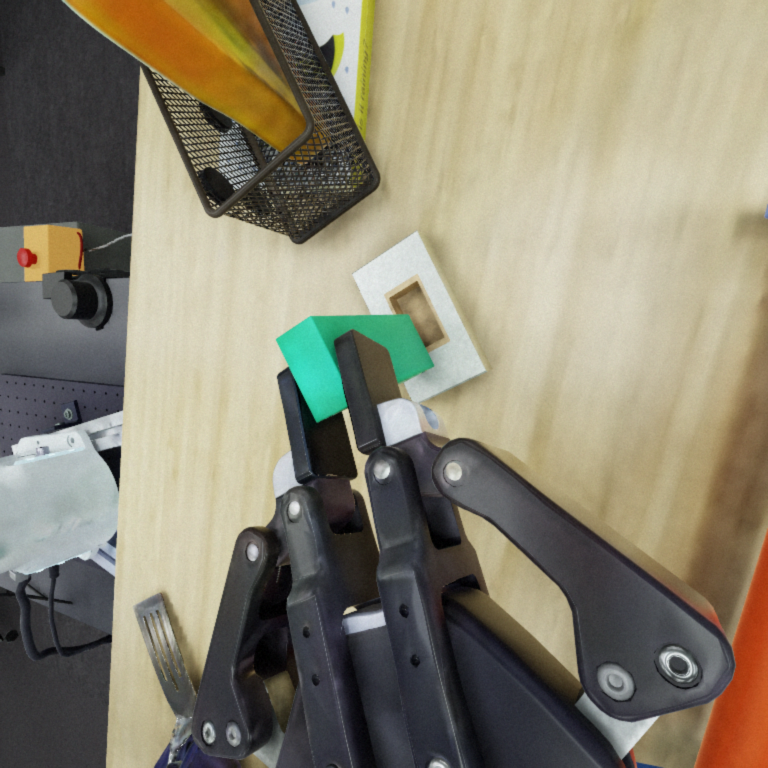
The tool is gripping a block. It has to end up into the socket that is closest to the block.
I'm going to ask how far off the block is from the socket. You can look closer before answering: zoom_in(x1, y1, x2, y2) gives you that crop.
zoom_in(270, 230, 510, 470)
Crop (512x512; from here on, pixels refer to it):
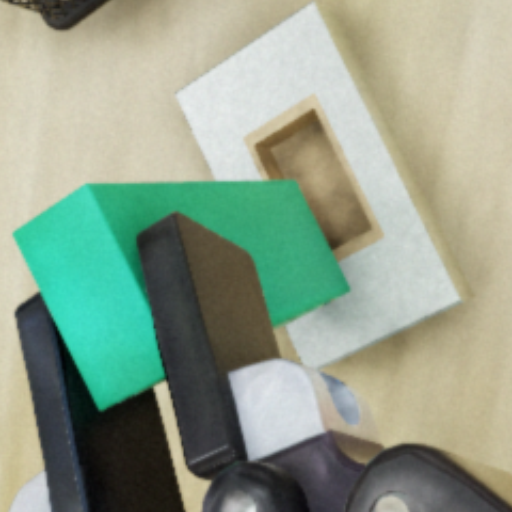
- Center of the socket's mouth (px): (311,186)
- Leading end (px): (296,249)
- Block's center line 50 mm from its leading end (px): (207,270)
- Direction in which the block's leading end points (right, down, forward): [0.37, -0.15, 0.92]
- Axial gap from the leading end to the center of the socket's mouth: 0.0036 m
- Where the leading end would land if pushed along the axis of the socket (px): (301,249)

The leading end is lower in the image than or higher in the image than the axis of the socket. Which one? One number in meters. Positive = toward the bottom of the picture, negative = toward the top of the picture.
+0.0146

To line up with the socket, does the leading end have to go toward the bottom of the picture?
No

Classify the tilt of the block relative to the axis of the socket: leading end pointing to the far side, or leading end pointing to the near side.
Far side

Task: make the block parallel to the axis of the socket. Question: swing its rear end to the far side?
Yes

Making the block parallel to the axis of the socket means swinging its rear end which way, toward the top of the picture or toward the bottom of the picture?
Up

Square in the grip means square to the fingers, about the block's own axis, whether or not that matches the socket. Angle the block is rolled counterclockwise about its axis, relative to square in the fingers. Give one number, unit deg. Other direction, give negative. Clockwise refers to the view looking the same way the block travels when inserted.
0

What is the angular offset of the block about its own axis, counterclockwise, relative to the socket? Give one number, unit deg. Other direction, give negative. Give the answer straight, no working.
0

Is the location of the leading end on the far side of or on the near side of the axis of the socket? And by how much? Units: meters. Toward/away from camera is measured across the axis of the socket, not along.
Far side, 0.0021 m

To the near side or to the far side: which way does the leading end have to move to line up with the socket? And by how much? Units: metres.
Near side, 0.0021 m
